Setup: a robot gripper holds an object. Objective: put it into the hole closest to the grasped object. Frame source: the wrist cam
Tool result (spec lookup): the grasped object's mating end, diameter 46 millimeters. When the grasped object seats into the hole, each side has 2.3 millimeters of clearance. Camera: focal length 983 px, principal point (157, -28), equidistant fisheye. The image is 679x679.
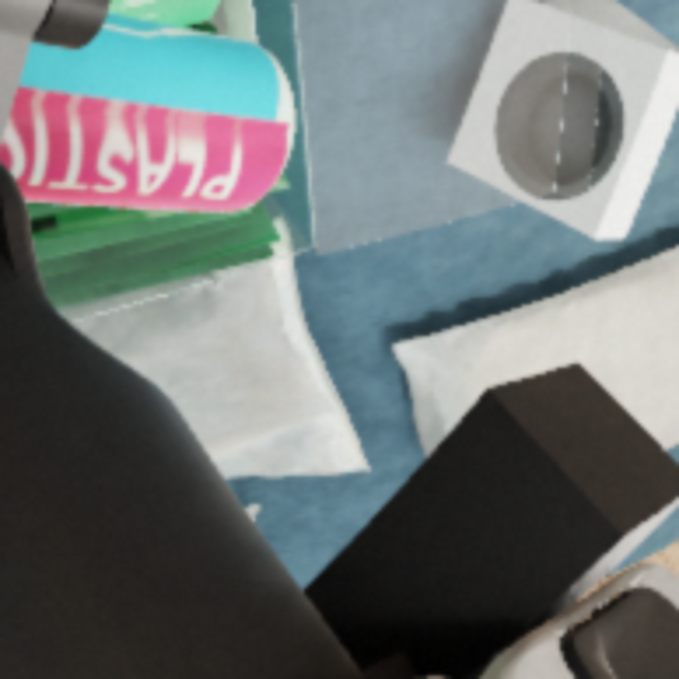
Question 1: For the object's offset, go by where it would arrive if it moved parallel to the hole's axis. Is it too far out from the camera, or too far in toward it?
Too far in toward the camera, 6.5 mm.
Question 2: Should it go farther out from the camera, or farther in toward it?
Farther out from the camera, 6.5 mm.
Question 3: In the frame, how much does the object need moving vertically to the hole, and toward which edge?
16.3 mm, toward the top edge
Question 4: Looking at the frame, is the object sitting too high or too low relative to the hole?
Too low
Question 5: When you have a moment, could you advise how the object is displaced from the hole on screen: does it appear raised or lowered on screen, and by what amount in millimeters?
Lowered, 16.3 mm
